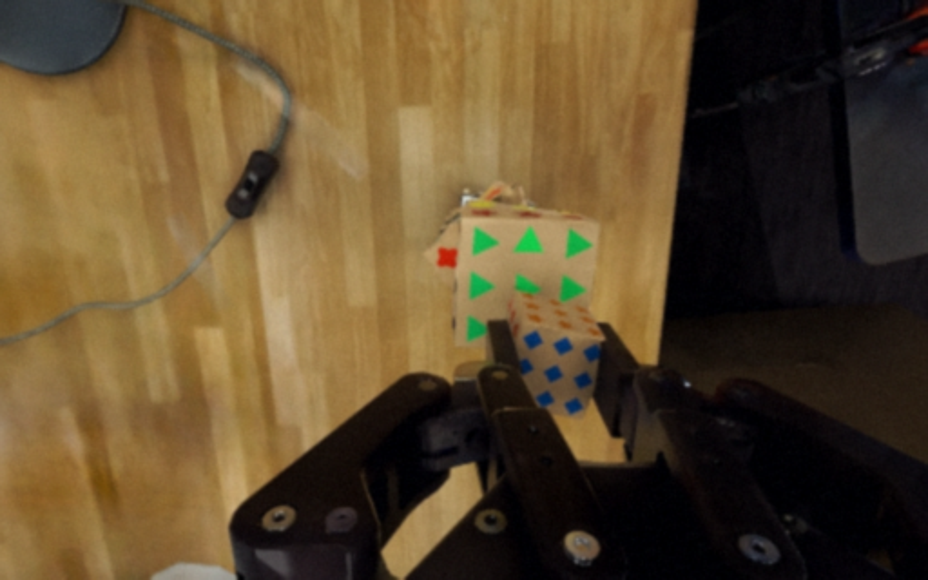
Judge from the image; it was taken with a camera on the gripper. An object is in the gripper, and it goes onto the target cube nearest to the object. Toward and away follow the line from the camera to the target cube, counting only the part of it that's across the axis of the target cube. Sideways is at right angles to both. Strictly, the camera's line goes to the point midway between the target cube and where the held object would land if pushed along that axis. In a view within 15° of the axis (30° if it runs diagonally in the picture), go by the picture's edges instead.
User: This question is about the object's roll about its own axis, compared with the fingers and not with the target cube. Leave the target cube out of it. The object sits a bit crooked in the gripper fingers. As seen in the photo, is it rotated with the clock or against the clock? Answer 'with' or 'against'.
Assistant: with
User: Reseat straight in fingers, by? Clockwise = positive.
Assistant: -13.5°
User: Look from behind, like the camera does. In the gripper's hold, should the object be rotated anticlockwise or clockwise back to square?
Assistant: It should be rotated anticlockwise by 13.5 degrees.
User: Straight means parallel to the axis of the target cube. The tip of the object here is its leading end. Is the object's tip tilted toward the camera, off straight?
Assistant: Yes.
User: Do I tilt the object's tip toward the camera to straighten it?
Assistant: No.
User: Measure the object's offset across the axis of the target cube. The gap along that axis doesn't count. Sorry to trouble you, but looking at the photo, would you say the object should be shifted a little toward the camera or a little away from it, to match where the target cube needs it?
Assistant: toward
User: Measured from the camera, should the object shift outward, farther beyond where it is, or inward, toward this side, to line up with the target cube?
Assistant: Inward
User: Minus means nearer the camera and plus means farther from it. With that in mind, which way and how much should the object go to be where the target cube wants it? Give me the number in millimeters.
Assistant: -14.2 mm
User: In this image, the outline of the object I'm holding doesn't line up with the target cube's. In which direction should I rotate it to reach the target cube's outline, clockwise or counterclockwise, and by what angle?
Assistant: Counterclockwise, 12.0°.
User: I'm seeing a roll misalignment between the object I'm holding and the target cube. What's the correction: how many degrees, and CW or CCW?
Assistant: 12.0° CCW
